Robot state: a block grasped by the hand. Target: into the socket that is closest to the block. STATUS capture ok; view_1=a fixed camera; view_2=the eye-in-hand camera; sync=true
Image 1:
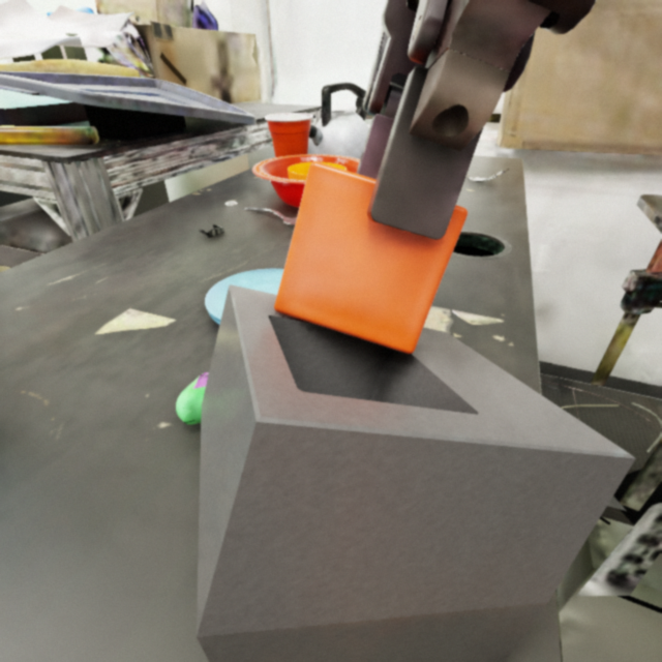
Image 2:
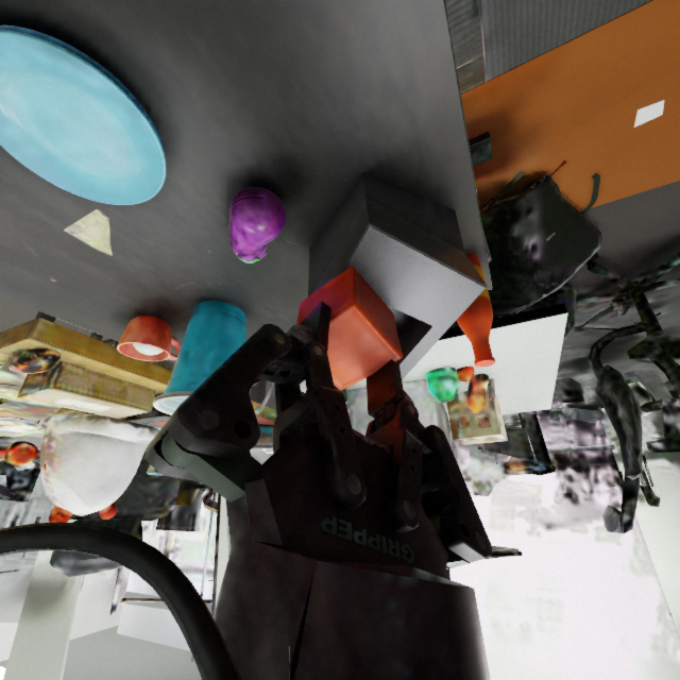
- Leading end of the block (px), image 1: [347, 317]
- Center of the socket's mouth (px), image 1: [360, 358]
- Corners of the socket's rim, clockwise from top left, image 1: [266, 314], [396, 340], [481, 415], [298, 391]
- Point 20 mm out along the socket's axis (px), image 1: [384, 289]
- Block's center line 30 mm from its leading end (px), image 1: [373, 237]
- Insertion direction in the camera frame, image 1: [-0.29, 0.92, 0.28]
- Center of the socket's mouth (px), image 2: [386, 336]
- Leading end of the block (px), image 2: [346, 308]
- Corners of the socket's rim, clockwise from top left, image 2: [375, 299], [433, 326], [396, 368], [342, 346]
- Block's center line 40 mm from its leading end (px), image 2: [346, 346]
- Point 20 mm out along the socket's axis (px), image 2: [389, 355]
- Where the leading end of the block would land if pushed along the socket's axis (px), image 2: [346, 307]
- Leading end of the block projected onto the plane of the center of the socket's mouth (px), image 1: [346, 319]
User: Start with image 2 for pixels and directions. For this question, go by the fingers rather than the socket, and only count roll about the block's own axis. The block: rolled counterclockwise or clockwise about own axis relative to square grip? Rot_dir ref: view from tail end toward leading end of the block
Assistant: Clockwise
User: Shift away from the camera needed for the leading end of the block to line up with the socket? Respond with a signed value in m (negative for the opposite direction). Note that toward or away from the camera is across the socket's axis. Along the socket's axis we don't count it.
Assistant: 0.0284
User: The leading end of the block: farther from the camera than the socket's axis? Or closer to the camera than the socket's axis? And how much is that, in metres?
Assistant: Closer, 0.0284 m
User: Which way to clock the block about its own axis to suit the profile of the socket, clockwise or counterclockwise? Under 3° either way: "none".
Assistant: Counterclockwise
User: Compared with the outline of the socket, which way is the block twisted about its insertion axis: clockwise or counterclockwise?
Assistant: It's twisted clockwise.
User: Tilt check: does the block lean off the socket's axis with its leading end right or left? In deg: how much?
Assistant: Right, 0.6°
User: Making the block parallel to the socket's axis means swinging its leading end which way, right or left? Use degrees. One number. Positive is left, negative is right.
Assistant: 0.6
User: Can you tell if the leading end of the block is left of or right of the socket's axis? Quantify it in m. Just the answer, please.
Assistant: Left, 0.0257 m
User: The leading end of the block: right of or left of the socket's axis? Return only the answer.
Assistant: Left
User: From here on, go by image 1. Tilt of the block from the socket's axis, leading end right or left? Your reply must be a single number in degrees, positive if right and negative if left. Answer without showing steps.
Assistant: 0.4
